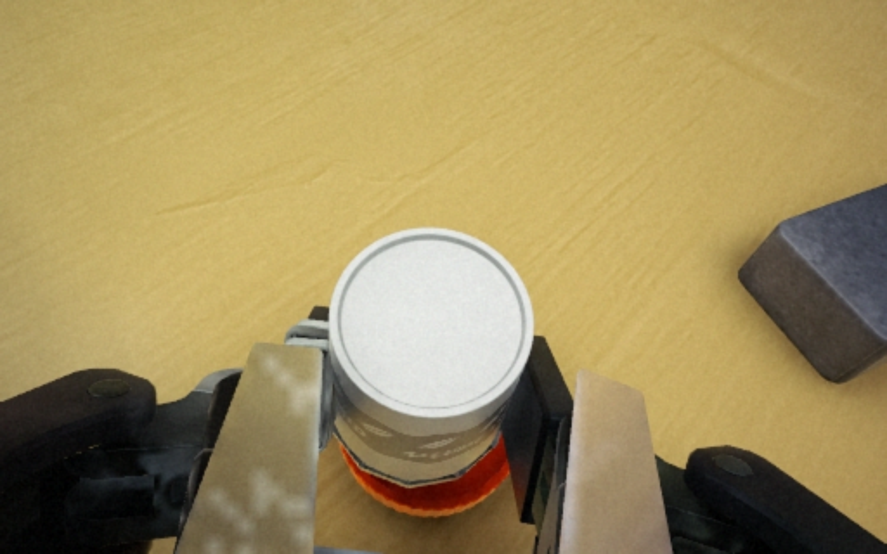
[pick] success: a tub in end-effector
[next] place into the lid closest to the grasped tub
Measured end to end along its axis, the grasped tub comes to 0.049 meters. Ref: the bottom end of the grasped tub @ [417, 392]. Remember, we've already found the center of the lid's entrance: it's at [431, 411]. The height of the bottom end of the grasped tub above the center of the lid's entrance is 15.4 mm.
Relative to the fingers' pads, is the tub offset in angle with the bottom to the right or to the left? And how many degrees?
1° right
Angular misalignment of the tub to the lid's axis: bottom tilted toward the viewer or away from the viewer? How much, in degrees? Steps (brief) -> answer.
If it were straight, the tub would be seen about 24° from end-on
It's seen about 16° from end-on
Its back end leans 24 - 16 = 8° toward the viewer, so its bottom points away from the viewer
Final answer: 8° away
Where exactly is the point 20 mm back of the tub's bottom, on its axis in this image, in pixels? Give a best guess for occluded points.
[422, 367]
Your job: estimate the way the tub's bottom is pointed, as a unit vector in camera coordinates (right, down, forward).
[-0.09, 0.45, 0.89]
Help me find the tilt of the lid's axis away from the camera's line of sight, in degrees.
23
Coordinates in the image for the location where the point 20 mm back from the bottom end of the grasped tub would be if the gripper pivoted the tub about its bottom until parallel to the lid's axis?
[424, 355]
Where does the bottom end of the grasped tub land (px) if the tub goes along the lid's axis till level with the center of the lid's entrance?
[414, 416]
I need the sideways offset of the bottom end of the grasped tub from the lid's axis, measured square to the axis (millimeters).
5.0
